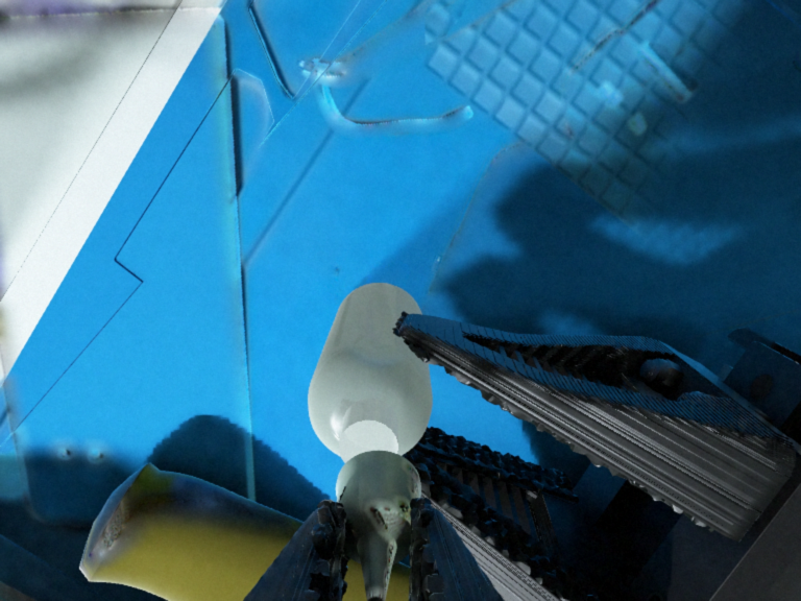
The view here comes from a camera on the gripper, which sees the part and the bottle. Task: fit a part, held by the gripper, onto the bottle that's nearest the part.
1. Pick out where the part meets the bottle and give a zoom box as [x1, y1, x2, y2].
[190, 281, 510, 601]
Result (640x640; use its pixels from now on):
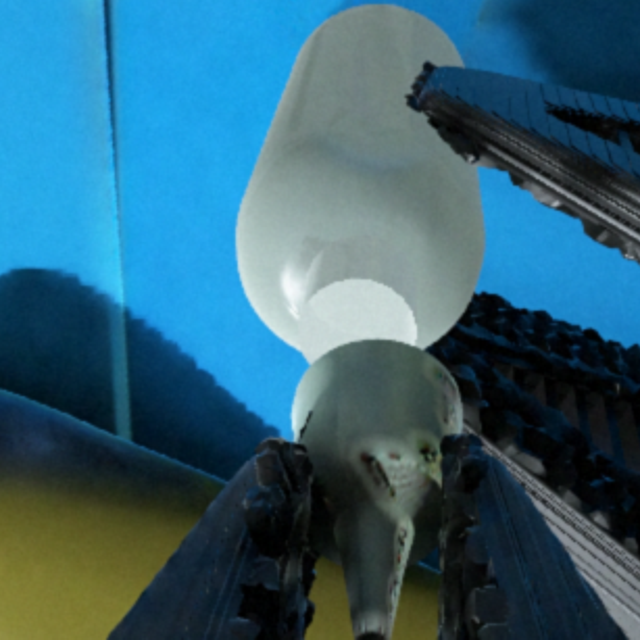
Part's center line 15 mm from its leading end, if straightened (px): (370, 520)
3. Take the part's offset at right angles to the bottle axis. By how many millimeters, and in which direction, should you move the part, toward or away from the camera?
4.4 mm toward the camera
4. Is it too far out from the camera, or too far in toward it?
Too far out from the camera, 4.4 mm.
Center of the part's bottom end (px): (377, 407)
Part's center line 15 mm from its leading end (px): (373, 542)
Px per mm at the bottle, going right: 11.1
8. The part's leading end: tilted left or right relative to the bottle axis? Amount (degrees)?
1° left
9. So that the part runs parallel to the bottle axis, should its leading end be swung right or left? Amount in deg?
1° right
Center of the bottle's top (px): (357, 333)
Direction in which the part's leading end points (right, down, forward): [-0.01, -0.39, 0.92]
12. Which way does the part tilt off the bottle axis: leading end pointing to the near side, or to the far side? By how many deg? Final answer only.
8° to the near side
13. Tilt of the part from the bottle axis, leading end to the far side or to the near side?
Near side
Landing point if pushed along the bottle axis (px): (379, 378)
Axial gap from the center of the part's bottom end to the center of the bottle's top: 4.8 mm
